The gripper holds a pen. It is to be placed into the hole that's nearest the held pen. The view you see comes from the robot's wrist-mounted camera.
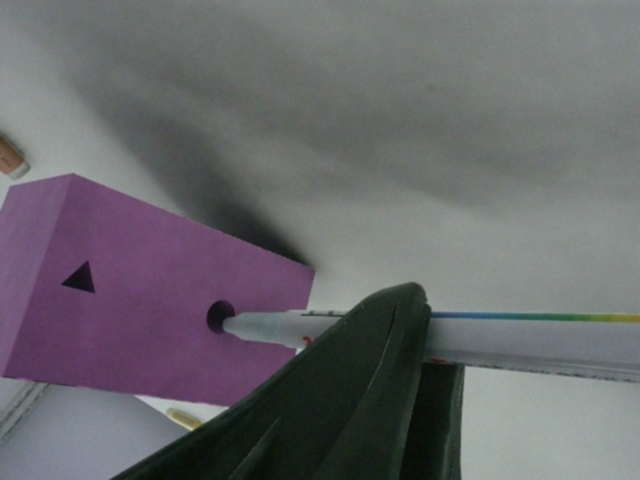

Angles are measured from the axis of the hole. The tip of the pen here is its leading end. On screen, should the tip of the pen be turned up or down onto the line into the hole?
up
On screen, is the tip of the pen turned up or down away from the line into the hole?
down
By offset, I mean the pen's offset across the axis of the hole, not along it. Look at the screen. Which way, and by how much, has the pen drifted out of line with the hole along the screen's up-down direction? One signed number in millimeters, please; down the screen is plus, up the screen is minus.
+2 mm
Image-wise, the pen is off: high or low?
Low
